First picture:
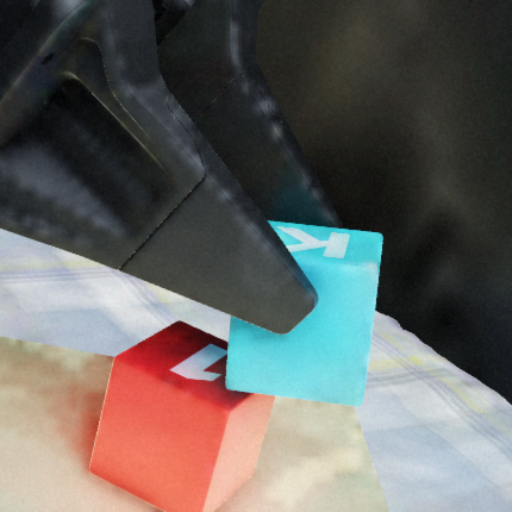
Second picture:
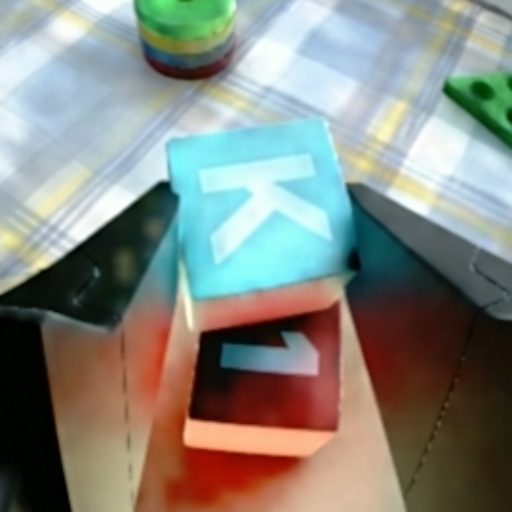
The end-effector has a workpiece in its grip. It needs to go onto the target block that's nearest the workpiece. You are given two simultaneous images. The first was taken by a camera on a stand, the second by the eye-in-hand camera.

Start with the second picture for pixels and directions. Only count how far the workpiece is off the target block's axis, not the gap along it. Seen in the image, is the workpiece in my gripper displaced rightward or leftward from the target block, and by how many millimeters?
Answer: Leftward, 10 mm

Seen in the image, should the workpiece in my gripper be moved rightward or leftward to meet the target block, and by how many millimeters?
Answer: Rightward, 10 mm

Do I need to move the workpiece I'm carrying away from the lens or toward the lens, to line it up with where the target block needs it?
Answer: I need to move it toward the lens.

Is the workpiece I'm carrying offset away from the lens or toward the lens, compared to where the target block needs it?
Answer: It's offset away from the lens.

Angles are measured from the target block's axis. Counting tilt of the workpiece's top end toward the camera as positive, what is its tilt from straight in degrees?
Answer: 10.5°

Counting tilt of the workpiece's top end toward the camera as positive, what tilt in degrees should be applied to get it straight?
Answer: -10.5°

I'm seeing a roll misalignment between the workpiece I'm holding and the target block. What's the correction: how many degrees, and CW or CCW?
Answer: 16.0° CW

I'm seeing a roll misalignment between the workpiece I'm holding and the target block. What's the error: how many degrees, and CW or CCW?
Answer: 16.0° CCW

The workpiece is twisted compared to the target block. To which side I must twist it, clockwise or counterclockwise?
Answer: Clockwise

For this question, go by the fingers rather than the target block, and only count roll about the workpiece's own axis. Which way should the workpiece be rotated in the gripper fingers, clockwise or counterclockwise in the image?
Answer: Clockwise

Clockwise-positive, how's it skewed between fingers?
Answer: -10.4°

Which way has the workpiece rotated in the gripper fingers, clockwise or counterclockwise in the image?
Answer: Counterclockwise
